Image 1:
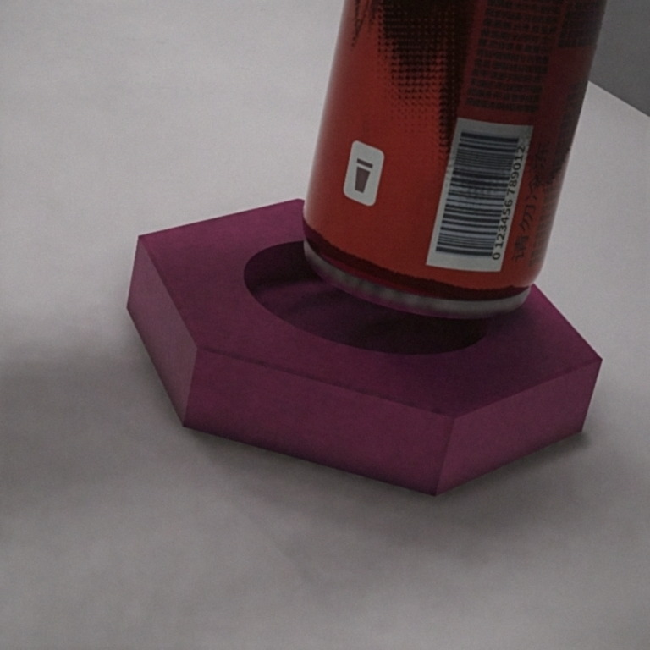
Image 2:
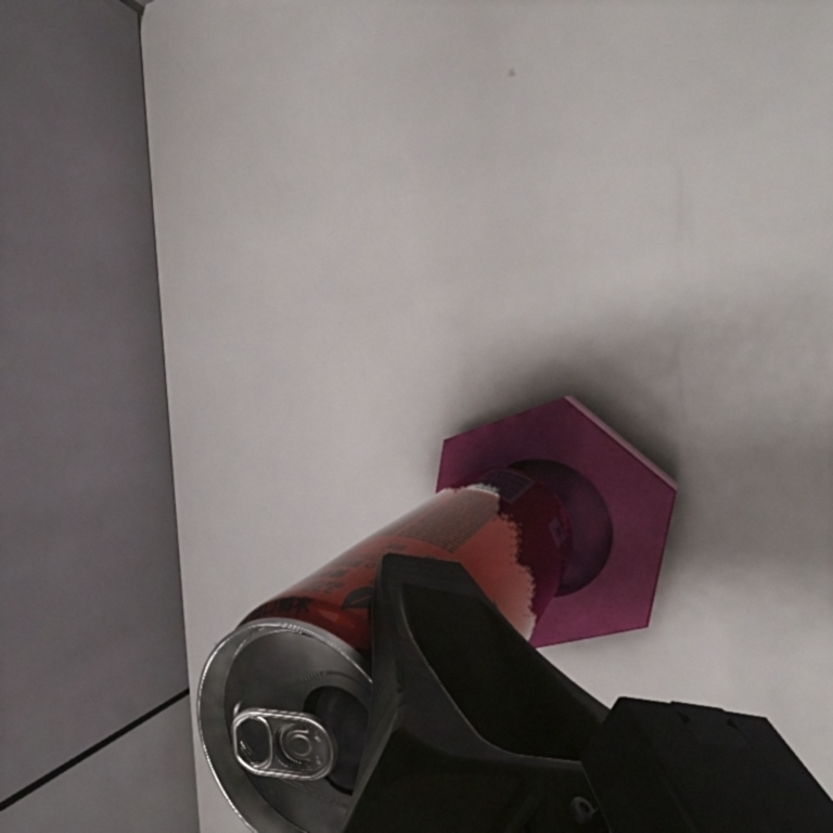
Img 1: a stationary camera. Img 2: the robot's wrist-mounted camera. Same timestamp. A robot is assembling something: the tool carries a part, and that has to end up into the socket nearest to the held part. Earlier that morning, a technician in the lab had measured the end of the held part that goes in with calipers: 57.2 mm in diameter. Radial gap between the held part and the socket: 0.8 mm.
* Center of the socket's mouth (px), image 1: (367, 294)
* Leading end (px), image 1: (414, 275)
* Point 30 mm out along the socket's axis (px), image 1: (394, 175)
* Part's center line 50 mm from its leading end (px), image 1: (459, 69)
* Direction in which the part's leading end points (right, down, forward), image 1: [-0.18, 0.92, 0.35]
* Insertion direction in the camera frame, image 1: [-0.19, 0.89, 0.42]
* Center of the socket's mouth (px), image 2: (539, 528)
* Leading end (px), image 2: (509, 528)
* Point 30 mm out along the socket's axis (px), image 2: (522, 547)
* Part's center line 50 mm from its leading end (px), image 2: (467, 572)
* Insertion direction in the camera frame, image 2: [0.40, -0.06, 0.91]
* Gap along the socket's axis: 4.1 mm
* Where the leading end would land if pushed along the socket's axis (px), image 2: (511, 526)
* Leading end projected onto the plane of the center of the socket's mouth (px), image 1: (410, 291)

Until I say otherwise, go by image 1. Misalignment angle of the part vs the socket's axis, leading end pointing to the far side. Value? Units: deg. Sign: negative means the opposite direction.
-4

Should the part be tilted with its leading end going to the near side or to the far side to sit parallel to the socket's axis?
Far side

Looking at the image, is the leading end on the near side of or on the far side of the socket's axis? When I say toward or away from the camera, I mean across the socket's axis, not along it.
Far side

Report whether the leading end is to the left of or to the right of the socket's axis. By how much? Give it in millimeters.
Right, 9.6 mm

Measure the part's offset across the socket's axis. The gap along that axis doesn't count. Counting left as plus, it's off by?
-9.6 mm

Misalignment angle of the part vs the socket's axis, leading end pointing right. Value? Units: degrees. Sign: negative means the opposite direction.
1

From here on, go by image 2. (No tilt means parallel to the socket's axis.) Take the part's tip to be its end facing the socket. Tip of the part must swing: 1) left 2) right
1

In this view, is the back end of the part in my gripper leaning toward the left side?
Yes
